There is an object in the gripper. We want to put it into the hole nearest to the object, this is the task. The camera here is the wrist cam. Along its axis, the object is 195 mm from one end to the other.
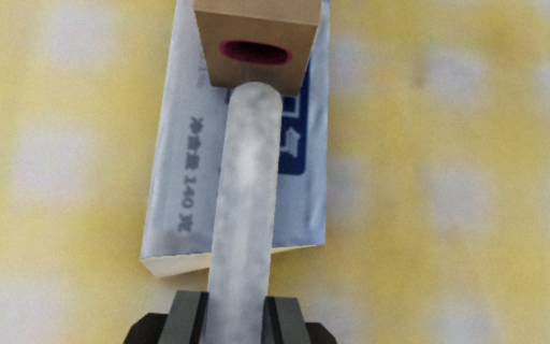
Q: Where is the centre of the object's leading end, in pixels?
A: (258, 83)

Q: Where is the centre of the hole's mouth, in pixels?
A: (255, 53)

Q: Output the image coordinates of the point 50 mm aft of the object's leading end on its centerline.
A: (234, 271)

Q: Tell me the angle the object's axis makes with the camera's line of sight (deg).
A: 61.5°

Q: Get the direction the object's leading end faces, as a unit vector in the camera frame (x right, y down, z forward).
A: [0.10, -0.96, 0.28]

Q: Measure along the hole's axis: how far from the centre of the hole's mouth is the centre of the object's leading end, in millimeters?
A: 3 mm

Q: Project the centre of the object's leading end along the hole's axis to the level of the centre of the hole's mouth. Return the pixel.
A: (259, 74)

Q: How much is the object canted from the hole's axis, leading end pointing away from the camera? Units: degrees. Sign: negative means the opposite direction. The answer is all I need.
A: 3.0

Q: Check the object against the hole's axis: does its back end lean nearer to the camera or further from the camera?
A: Nearer

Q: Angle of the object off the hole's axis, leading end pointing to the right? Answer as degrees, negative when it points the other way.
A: 0.6

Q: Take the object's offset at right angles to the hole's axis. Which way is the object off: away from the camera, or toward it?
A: away

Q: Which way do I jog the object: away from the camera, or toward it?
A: toward

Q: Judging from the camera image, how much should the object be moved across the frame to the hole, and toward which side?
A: 2 mm toward the left

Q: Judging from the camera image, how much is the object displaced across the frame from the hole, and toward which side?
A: 2 mm toward the right
